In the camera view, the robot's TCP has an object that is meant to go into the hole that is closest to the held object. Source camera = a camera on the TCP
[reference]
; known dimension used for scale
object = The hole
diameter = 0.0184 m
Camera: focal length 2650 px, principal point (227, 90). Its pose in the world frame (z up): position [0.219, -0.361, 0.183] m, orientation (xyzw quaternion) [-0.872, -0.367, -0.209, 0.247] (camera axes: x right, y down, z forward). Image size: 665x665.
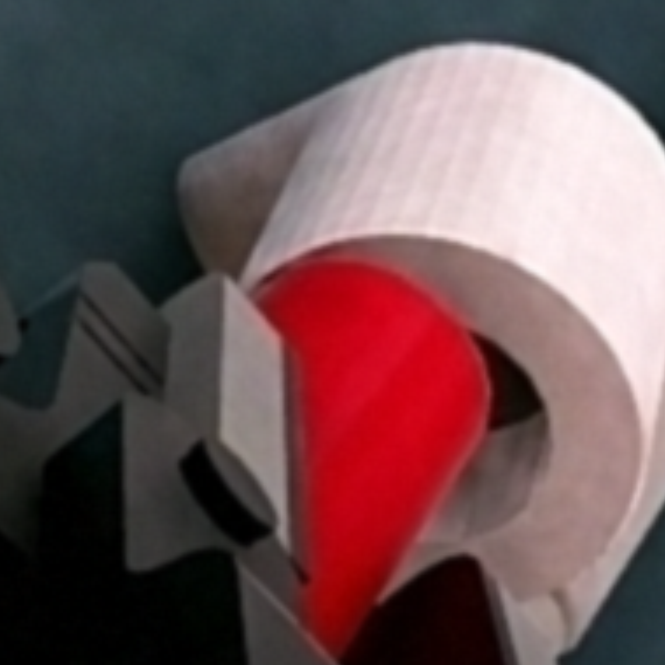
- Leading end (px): (374, 359)
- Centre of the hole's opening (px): (418, 430)
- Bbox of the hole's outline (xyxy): [288, 313, 552, 542]
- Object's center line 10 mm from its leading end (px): (311, 448)
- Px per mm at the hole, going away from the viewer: 12.0
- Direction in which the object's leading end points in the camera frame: [0.45, -0.50, 0.74]
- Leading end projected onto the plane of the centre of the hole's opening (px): (383, 336)

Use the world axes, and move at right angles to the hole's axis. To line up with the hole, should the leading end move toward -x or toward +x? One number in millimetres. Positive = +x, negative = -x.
7

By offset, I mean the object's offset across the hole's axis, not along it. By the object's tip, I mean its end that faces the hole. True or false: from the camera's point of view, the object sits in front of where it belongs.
True

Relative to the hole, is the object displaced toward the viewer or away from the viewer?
Toward the viewer

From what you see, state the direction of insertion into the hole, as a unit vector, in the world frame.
[0.00, 0.90, -0.44]

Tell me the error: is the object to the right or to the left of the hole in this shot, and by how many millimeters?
To the left, 4 millimeters

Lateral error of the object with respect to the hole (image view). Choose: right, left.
Left

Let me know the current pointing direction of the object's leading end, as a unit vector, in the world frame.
[0.05, 0.98, -0.20]

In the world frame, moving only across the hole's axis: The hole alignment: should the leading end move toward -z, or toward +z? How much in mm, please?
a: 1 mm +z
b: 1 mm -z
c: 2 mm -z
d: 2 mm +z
c

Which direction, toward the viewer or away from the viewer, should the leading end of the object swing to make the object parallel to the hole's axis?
Away

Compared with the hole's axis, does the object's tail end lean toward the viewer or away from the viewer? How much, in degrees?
Away, 10 degrees
